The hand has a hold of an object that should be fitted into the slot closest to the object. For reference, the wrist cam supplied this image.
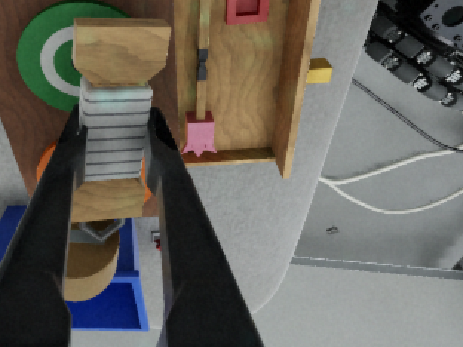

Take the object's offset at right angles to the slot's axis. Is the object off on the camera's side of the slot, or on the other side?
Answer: the camera's side

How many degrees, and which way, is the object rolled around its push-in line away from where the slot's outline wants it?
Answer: 13° counterclockwise.

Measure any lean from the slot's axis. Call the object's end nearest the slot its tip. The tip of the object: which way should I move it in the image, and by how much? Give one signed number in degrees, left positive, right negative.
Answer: -2°

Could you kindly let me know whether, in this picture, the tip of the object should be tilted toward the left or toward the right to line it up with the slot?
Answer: The tip should be tilted toward the right.

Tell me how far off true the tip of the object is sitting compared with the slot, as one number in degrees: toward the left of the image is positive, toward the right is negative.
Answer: 2°

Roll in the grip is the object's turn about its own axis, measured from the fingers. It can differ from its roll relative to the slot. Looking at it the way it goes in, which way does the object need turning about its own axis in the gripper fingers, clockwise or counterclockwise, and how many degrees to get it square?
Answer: 11° clockwise

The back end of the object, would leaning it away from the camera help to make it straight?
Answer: No

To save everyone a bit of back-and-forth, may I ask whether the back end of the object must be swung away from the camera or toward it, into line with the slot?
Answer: Toward

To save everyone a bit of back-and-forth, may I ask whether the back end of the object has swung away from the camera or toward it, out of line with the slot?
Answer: Away

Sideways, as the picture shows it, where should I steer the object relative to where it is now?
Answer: Further left

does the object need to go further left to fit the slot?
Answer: yes

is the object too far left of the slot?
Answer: no
